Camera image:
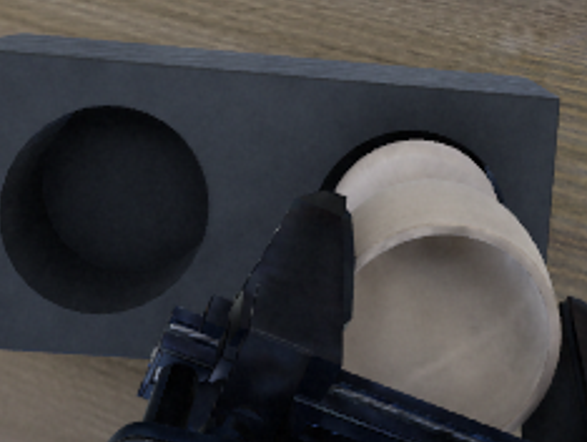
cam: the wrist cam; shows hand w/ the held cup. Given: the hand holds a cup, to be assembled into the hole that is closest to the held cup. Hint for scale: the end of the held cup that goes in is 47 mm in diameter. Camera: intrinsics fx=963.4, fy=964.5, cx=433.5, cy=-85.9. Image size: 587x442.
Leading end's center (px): [413, 223]
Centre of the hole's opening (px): [409, 231]
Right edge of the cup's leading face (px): [498, 220]
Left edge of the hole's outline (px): [308, 234]
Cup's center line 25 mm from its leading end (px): [422, 268]
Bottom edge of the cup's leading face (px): [412, 306]
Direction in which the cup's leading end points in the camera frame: [-0.11, -0.08, 0.99]
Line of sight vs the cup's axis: 23 degrees
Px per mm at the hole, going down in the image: 3.9
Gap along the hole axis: 13.6 mm
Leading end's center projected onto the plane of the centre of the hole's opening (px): [410, 209]
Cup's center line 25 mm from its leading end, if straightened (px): [420, 252]
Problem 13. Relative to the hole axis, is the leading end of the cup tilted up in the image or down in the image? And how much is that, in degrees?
8 degrees up
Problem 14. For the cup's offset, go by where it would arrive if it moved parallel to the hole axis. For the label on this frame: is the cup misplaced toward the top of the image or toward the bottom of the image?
Top
